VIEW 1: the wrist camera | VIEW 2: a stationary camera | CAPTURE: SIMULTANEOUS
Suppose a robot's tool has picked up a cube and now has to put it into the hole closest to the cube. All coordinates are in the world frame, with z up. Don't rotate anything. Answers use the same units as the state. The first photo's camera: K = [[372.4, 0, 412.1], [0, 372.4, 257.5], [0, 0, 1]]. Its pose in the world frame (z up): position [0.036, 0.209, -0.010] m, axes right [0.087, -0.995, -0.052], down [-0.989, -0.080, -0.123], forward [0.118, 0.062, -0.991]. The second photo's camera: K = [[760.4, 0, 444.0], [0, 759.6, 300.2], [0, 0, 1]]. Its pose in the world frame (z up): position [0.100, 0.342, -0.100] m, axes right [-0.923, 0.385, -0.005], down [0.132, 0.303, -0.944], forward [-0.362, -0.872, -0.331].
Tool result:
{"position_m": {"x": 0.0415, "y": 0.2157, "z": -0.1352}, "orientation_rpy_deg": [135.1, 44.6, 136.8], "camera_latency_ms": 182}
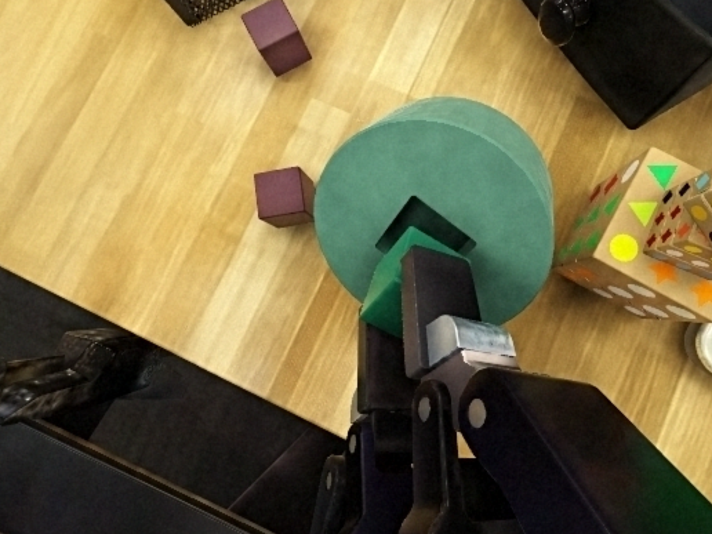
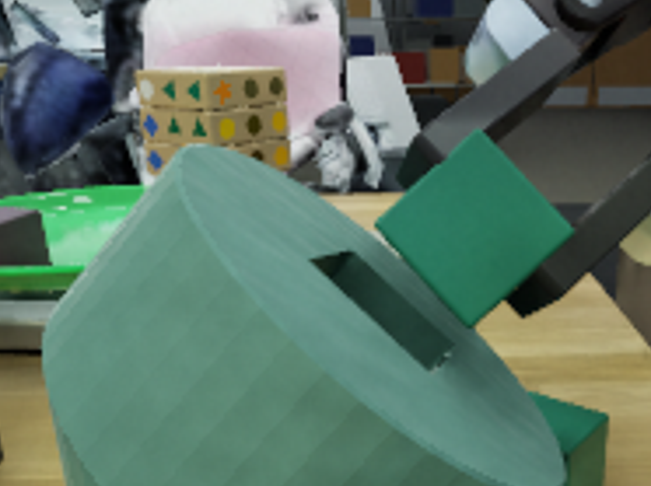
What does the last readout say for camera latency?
182 ms
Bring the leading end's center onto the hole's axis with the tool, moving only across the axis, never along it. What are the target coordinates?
{"x": 0.0438, "y": 0.2176, "z": -0.1337}
